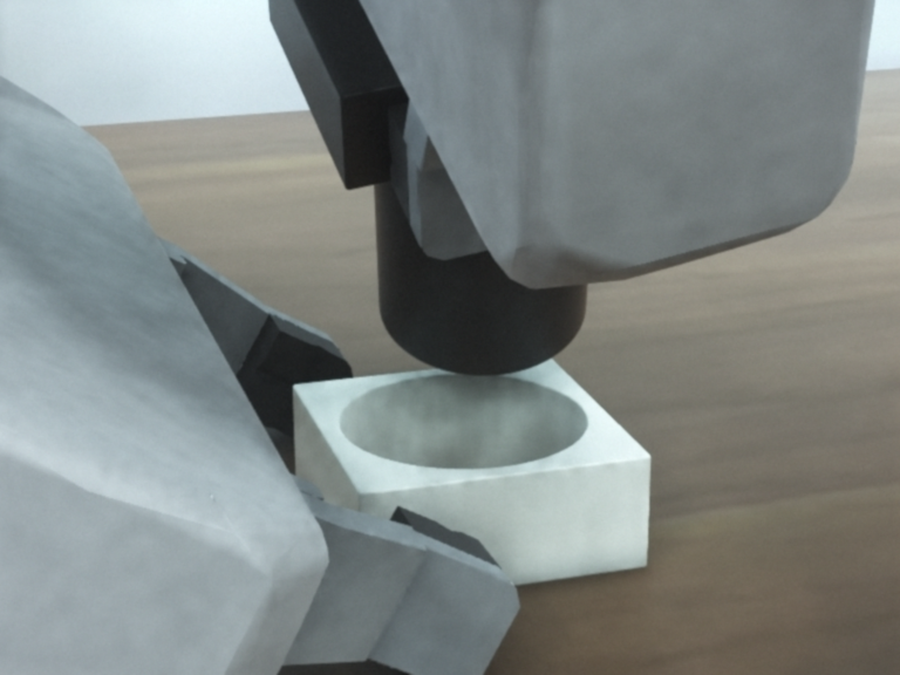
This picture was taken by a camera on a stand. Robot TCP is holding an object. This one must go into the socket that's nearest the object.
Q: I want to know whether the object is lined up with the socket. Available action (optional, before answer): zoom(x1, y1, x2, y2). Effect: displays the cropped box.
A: zoom(270, 100, 790, 620)
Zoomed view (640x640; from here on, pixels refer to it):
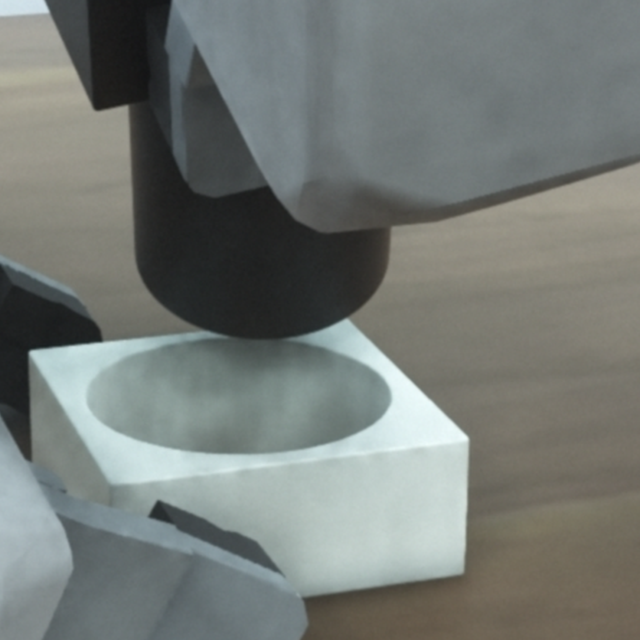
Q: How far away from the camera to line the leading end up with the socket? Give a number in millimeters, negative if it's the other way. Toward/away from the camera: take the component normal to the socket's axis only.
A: -22
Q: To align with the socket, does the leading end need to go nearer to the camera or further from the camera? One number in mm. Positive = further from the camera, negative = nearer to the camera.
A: -22
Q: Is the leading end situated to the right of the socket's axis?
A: Yes
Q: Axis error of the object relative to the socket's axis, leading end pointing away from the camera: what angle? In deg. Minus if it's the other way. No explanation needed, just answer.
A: 25
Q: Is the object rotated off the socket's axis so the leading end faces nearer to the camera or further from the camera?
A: Further
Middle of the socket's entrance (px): x=238, y=392
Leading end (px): x=262, y=251
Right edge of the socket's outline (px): x=391, y=392
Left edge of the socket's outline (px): x=85, y=392
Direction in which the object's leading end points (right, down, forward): [0.01, 0.71, 0.70]
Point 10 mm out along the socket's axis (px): x=238, y=322
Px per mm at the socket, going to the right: 7.5
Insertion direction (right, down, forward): [0.00, 0.94, 0.34]
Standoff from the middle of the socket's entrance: 13 mm
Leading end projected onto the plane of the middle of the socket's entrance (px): x=261, y=334
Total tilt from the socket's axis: 25 deg
